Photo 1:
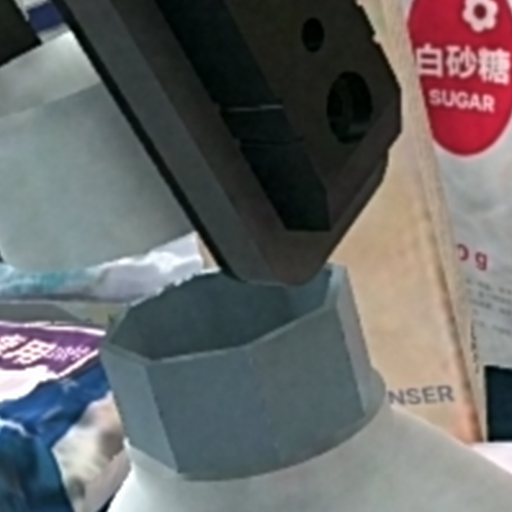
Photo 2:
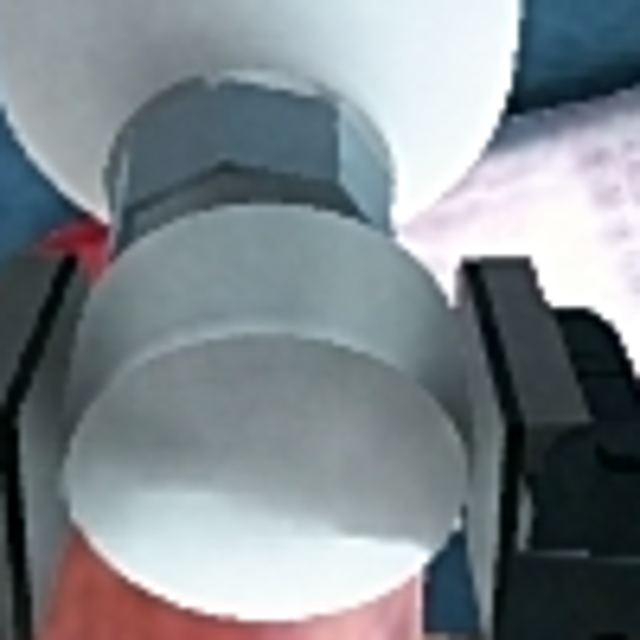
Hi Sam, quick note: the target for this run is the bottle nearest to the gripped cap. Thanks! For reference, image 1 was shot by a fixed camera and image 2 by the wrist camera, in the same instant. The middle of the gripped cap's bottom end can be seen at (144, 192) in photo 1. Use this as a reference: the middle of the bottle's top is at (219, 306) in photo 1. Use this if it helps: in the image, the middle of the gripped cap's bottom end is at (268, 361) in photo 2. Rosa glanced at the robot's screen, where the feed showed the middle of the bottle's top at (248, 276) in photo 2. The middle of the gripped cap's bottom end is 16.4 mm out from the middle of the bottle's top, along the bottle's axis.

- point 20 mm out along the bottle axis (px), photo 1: (172, 148)
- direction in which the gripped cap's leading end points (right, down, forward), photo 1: [0.41, 0.85, 0.34]
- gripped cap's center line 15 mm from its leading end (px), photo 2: (267, 470)
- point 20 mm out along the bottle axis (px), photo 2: (246, 419)
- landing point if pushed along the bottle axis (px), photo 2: (268, 246)
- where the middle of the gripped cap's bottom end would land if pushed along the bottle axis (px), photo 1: (183, 320)
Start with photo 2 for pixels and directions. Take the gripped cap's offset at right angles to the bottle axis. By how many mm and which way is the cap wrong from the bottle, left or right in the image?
2.0 mm right
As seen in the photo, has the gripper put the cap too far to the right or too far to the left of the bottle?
It has put it too far to the right.
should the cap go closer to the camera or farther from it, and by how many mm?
farther from the camera, 4.1 mm
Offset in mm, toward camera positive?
4.1 mm
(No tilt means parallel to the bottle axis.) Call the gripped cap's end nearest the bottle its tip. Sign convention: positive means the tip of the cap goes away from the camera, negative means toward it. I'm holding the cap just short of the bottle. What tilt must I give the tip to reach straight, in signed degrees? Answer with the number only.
-6.3
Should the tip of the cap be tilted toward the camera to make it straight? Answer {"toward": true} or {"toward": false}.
{"toward": true}
